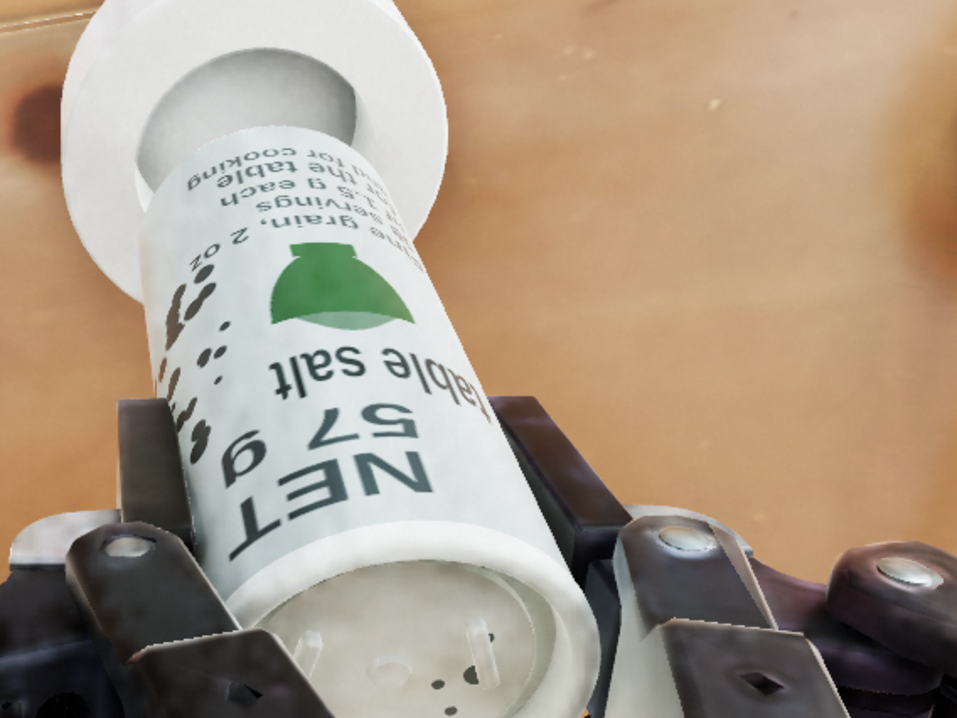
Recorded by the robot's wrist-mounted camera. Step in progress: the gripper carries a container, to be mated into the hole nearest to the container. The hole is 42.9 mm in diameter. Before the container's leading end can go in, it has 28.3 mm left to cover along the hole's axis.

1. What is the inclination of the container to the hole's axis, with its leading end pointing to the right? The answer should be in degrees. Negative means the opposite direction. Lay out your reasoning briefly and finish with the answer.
Leading end at (265, 243)
50 mm back along its center line: (316, 428)
If it were straight, that would be at (318, 426)
The difference has a component of 2.1 px to the left
At about 7.84 px/mm, that's 2.1 / 7.84 = 0.3 mm
Its tail end leans asin(0.3 / 50) = 0° that way
Answer: 0
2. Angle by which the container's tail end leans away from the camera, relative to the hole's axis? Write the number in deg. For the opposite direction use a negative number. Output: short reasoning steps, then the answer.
Leading end at (265, 243)
50 mm back along its center line: (316, 428)
If it were straight, that would be at (318, 426)
The difference has a component of 1.6 px further from the camera
At about 6.16 px/mm, that's 1.6 / 6.16 = 0.3 mm
Its tail end leans asin(0.3 / 50) = 0° that way
Answer: 0
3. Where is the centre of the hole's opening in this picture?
(255, 166)
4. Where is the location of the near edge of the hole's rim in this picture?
(222, 53)
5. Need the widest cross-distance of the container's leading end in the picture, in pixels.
258 px
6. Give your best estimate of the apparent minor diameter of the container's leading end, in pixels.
224 px
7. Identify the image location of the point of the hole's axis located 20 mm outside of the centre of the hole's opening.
(270, 217)
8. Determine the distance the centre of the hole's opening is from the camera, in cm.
23.5 cm
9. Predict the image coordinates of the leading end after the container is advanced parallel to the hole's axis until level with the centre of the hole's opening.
(244, 168)
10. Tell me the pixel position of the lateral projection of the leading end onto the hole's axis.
(278, 241)
